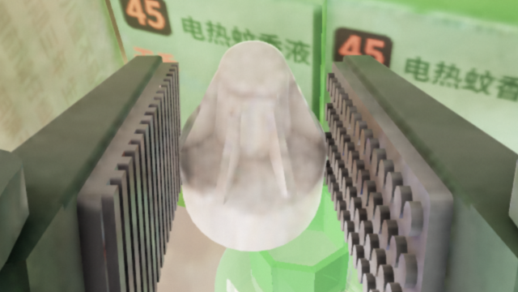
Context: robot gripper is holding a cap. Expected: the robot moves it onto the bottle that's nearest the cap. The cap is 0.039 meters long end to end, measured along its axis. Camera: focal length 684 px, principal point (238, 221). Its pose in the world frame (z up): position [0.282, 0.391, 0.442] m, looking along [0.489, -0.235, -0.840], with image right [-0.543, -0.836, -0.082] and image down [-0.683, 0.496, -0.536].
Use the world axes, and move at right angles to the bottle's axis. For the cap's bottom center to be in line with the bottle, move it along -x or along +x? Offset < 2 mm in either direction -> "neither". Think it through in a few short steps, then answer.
Move right ≈ 9.1 mm, along [-0.53, -0.85, 0.00]
Move to the far side ≈ -6.2 mm, along [0.85, -0.53, 0.00]
x: 9.1 × -0.53 + -6.2 × 0.85 = -10.1 mm
So: -x
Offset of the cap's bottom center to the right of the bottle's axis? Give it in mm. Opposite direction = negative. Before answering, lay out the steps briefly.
Bottom at (252, 187), bottle at (301, 225)
Gap along the axis ≈ 5.3 mm
Pushed straight on, it lands at (253, 202)
Its miss has a component of 45.7 px left
Scale that way ≈ 5.03 px/mm
Offset = 45.7 / 5.03 = 9.1 mm
So: -9.1
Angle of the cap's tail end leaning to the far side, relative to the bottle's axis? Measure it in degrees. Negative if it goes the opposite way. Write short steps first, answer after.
If it were straight, the cap would be seen about 36° from end-on
It's seen about 26° from end-on
Its tail end leans 36 - 26 = 10° to the near side, so its bottom points to the far side
So: -10
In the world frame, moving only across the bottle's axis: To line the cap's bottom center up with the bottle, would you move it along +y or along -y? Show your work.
Move right ≈ 9.1 mm, along [-0.53, -0.85, 0.00]
Move to the far side ≈ -6.2 mm, along [0.85, -0.53, 0.00]
y: 9.1 × -0.85 + -6.2 × -0.53 = -4.4 mm
So: -y
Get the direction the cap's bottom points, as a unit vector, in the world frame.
[0.17, -0.03, -0.99]
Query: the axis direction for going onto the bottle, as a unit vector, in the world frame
[0.00, 0.00, -1.00]
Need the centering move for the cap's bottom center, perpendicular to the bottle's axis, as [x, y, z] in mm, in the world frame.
[-10.1, -4.5, 0.0]
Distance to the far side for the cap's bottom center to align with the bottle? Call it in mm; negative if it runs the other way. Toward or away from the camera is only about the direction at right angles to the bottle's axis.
-6.2
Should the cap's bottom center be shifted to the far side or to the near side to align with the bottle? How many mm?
6.2 mm to the near side
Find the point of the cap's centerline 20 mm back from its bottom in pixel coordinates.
(252, 134)
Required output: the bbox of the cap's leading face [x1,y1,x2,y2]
[183, 128, 321, 251]
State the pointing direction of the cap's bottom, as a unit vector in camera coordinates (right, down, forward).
[0.01, 0.40, 0.92]
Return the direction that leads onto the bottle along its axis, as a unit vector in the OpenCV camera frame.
[0.08, 0.54, 0.84]
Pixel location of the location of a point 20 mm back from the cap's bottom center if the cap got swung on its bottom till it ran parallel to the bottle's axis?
(244, 119)
